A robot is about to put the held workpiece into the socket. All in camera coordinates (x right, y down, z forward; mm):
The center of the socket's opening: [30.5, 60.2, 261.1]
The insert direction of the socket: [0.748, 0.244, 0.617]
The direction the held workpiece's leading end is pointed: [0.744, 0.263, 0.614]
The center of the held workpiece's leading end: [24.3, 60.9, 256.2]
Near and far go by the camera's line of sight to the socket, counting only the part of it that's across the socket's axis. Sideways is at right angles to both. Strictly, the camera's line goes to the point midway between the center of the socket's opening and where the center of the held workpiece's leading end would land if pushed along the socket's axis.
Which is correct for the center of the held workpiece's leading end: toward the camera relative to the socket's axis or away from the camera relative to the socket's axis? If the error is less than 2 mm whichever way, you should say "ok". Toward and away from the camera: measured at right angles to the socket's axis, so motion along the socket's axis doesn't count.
ok

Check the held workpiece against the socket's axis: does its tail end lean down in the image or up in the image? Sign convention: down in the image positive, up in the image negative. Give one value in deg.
-1.1

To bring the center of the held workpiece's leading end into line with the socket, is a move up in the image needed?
yes
